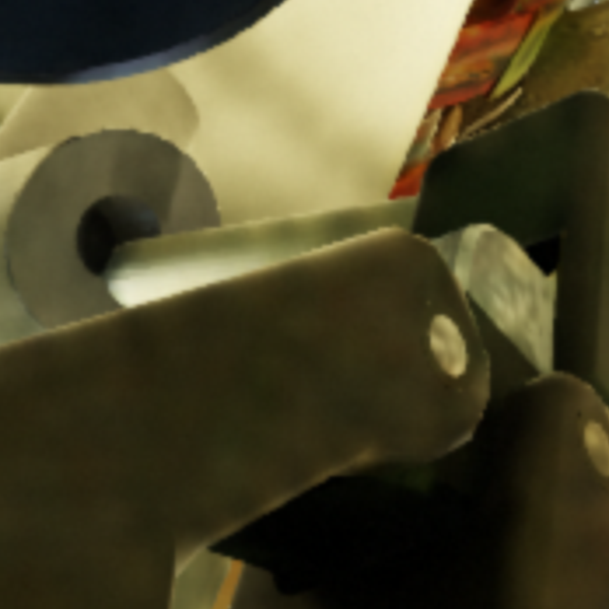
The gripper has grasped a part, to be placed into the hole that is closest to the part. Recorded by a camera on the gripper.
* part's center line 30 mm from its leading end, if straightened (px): (228, 262)
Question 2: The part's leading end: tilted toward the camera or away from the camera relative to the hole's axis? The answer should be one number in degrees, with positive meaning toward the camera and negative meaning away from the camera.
18
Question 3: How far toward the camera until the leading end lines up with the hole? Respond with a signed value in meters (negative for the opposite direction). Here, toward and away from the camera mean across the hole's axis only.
0.0000
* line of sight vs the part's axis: 37 degrees
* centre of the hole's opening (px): (118, 236)
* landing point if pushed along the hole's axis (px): (122, 275)
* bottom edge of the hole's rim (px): (122, 280)
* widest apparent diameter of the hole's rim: 89 px
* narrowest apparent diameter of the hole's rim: 84 px
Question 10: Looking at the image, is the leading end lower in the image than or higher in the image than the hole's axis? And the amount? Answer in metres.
lower, 0.0047 m
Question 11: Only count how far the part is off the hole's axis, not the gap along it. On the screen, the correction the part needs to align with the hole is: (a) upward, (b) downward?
(a) upward
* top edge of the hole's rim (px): (115, 193)
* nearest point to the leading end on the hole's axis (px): (128, 235)
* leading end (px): (132, 274)
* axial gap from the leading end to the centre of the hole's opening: 0.0035 m
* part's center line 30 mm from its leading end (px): (300, 250)
